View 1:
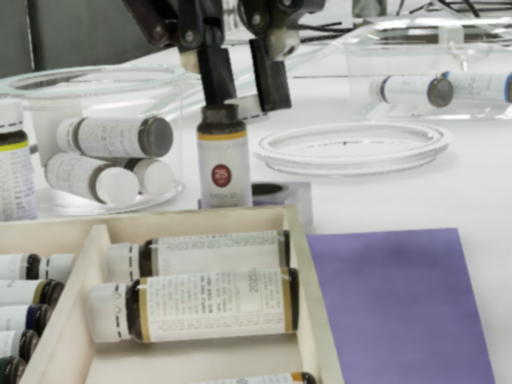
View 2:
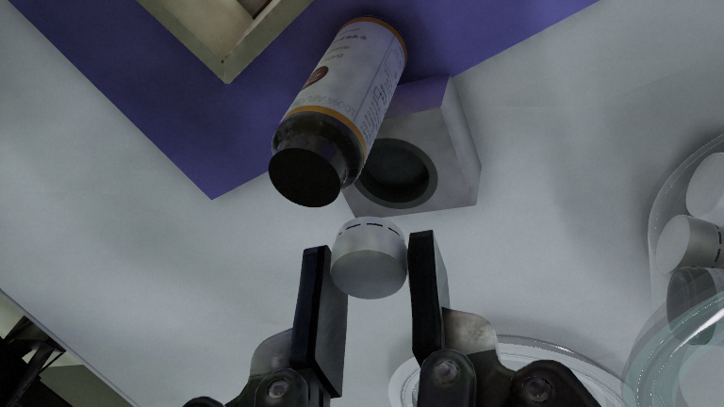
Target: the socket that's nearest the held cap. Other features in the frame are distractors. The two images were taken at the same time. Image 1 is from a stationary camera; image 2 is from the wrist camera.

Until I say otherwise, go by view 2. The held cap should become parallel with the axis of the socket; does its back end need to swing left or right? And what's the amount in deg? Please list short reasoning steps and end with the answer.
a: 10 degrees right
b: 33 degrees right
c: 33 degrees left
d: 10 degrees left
Leading end at (370, 241)
10 mm back along its center line: (368, 266)
If it were straight, that would be at (362, 266)
The difference has a component of 6.3 px right
At about 3.55 px/mm, that's 6.3 / 3.55 = 1.8 mm
Its back end leans asin(1.8 / 10) = 10° that way, so its leading end points left
So: d

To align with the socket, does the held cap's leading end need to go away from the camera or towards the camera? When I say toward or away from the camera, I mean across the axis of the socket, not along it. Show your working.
View 2: leading end at (370, 241), socket at (392, 175)
View 1: leading end at (250, 123), socket at (258, 189)
Let g be the gap along the axis, d the offset away from view 2's camera, and s the offset to the right in view 2
s ≈ -0.1 mm
In view 2 it looks 20.6 mm out along the axis: 0.65 g + 0.76 d = 20.6
In view 1 it looks 33.3 mm out along the axis: 0.97 g + 0.13 d + 0.19 s = 33.3
Solving: g = 34.7 mm, d = -2.6 mm
So: Away

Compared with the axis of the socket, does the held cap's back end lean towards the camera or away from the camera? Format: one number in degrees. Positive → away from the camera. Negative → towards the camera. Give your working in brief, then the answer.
If it were straight, the held cap would be seen about 48° from end-on
It's seen about 46° from end-on
Its back end leans 48 - 46 = 2° towards the camera, so its leading end points away from the camera
So: -2

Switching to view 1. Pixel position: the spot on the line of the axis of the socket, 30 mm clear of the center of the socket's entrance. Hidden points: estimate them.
(254, 131)

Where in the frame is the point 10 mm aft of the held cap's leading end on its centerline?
(246, 103)

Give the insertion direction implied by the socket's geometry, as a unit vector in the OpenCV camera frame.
[0.06, 0.97, 0.23]

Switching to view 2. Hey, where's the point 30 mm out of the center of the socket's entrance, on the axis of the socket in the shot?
(372, 236)

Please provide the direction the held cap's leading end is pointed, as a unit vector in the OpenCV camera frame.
[0.06, -0.66, 0.74]

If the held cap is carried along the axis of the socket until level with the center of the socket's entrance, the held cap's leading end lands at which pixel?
(394, 169)

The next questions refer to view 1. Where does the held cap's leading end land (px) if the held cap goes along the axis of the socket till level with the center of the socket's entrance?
(254, 190)

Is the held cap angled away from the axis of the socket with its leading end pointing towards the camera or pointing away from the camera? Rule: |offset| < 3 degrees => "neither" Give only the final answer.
Towards

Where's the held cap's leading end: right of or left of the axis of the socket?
Left

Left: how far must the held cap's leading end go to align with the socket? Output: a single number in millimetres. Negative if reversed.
-2.1

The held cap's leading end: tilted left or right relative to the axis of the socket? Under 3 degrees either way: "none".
Right
